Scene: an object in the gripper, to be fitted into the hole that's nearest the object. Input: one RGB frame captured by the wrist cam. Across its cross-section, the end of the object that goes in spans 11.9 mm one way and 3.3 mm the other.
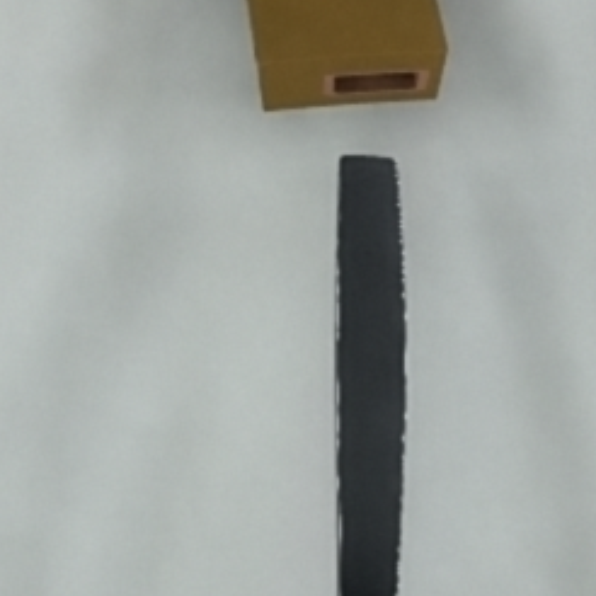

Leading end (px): (367,159)
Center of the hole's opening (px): (375,82)
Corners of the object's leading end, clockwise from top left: (339,153), (397,157), (394,165), (337,161)
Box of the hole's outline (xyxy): [333, 71, 419, 94]
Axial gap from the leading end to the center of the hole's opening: 14.1 mm
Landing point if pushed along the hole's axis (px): (356,93)
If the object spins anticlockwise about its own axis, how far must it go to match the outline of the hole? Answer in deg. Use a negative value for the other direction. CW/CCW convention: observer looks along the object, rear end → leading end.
5
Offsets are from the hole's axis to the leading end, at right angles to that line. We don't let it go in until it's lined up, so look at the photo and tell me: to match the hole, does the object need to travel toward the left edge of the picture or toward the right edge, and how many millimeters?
Toward the right edge, 3.8 mm
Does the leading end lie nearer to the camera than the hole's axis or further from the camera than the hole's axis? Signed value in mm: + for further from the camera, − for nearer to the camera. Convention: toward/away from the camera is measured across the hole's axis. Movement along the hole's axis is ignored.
3.0
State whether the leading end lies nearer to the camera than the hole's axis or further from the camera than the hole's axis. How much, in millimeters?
Further, 3.0 mm
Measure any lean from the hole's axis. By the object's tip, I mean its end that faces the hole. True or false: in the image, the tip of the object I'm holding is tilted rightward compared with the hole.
True
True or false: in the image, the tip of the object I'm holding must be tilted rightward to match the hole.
False
